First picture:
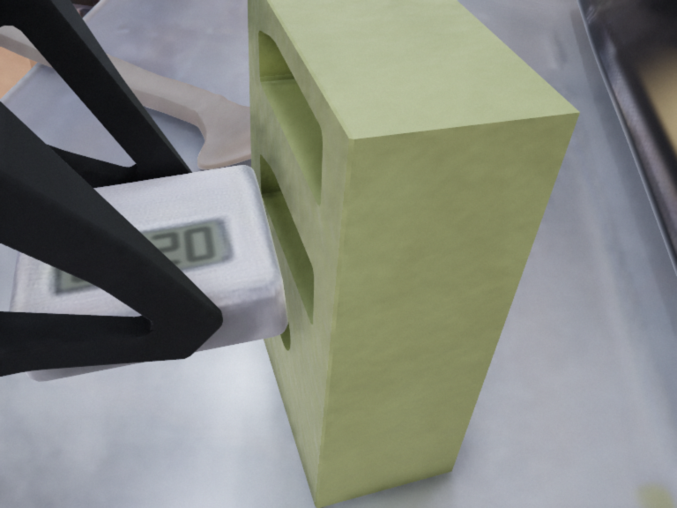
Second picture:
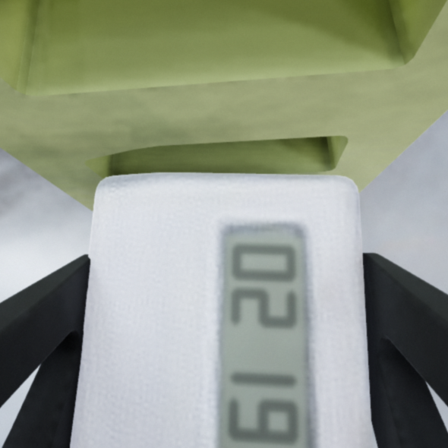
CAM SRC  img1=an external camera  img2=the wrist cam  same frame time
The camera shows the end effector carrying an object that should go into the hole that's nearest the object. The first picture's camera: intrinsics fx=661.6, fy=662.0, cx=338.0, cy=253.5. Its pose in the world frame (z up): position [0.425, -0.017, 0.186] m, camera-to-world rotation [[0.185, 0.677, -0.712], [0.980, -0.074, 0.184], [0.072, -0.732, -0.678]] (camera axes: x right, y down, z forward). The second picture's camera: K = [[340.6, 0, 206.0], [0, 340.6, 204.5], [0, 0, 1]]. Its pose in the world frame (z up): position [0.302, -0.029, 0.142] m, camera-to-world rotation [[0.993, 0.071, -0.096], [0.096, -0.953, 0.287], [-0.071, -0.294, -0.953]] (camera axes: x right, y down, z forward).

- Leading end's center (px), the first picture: (269, 235)
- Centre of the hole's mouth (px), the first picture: (284, 226)
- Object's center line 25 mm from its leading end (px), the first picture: (170, 253)
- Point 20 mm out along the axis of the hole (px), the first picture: (206, 238)
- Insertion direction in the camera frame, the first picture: [0.95, -0.16, 0.27]
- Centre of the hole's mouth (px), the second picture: (214, 162)
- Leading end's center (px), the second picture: (224, 181)
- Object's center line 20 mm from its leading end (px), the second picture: (221, 276)
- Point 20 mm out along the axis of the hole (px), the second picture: (218, 254)
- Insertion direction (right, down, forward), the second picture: [-0.03, -0.95, 0.30]
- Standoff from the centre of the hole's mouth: 4.3 mm
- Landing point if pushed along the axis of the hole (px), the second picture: (223, 162)
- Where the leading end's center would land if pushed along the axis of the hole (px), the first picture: (286, 232)
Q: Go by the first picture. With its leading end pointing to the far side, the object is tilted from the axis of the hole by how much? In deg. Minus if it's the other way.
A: -6.9
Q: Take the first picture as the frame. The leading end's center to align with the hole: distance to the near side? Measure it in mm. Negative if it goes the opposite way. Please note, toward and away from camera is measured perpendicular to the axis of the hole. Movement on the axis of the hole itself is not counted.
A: -1.0
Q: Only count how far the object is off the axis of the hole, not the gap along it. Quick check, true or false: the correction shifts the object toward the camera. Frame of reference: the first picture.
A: False
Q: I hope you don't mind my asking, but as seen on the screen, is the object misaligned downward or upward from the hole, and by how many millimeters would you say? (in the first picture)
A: Downward, 1.6 mm
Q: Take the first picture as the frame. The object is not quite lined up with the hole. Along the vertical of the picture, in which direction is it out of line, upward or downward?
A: Downward
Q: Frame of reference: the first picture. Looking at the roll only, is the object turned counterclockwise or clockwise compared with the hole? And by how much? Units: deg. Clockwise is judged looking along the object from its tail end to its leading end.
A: Clockwise, 0.2 degrees
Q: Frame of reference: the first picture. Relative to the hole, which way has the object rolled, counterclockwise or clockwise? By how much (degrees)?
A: Clockwise, 0.2 degrees
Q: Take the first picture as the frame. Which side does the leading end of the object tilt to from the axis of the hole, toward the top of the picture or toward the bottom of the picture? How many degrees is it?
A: Up, 1.4 degrees
